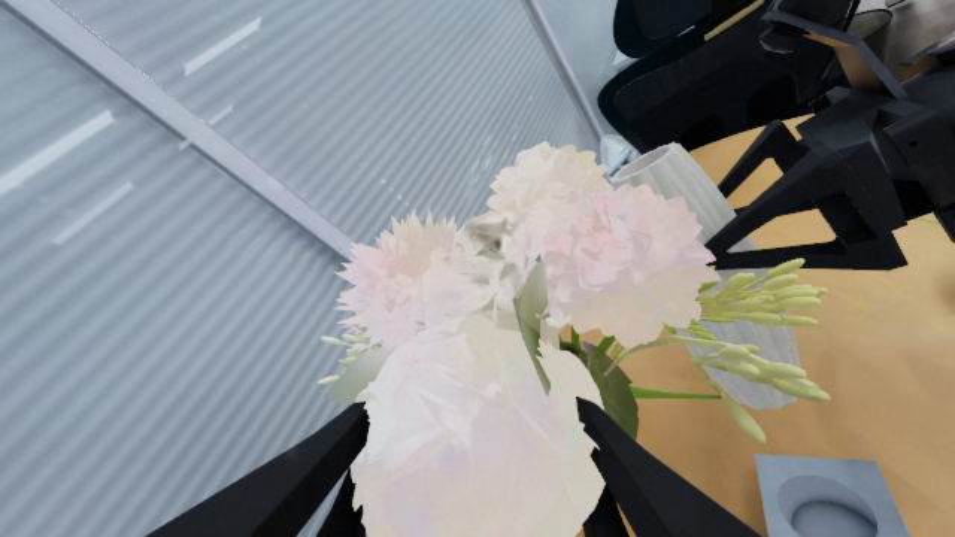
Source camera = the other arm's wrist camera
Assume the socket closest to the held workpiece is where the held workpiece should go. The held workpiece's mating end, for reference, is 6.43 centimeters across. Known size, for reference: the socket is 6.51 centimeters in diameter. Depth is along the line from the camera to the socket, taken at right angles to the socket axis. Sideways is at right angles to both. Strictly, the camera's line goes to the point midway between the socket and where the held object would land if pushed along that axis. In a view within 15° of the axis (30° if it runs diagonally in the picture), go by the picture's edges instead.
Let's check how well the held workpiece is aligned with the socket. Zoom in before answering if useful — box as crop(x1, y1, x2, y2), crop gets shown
crop(630, 217, 950, 537)
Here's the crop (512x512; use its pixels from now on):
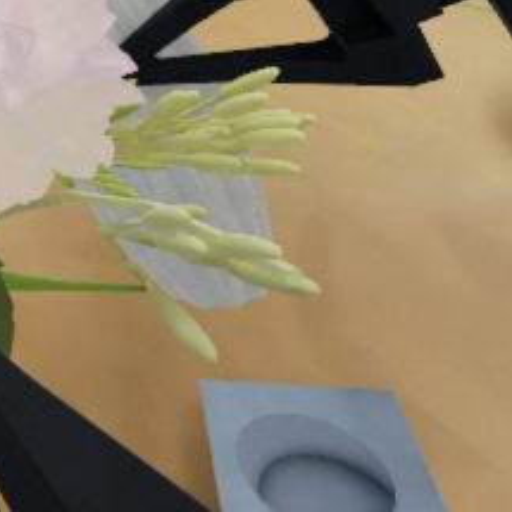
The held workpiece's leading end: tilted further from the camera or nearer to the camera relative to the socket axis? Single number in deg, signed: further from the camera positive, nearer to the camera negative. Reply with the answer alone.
0
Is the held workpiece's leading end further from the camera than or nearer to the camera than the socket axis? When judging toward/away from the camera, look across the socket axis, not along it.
further
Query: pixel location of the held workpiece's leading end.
(210, 269)
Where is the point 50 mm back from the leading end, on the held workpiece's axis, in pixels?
(172, 198)
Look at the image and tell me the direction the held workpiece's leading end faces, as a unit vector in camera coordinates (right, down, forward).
[0.57, 0.79, 0.21]
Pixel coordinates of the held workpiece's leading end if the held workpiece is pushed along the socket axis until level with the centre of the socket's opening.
(311, 457)
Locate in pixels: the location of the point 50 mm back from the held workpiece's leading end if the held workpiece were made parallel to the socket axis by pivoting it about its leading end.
(172, 198)
